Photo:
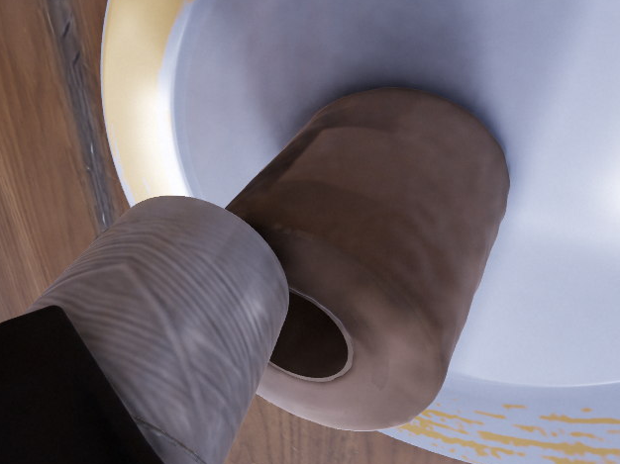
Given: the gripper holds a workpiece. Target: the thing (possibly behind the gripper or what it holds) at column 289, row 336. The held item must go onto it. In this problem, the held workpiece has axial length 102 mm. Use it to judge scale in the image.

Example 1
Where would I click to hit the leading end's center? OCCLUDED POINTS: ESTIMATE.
(199, 268)

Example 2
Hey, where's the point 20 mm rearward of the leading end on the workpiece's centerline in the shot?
(164, 320)

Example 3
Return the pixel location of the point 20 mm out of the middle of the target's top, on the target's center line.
(254, 390)

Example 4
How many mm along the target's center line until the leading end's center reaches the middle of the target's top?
6 mm

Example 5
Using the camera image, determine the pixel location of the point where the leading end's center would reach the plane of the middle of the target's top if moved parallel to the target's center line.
(212, 254)

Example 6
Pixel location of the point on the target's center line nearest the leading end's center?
(278, 352)

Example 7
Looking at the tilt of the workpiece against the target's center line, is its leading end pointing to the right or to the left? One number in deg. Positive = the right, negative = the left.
-6

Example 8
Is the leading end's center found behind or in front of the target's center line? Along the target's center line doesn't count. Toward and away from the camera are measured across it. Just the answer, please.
in front

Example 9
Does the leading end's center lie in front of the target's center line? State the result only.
yes

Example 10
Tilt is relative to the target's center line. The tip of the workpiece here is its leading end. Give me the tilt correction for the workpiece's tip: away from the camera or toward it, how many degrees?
Toward the camera, 3°

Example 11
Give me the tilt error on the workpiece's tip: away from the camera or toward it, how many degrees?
Away from the camera, 3°

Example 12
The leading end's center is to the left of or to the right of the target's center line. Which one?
left

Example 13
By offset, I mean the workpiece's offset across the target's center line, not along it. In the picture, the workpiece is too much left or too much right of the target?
Too much left
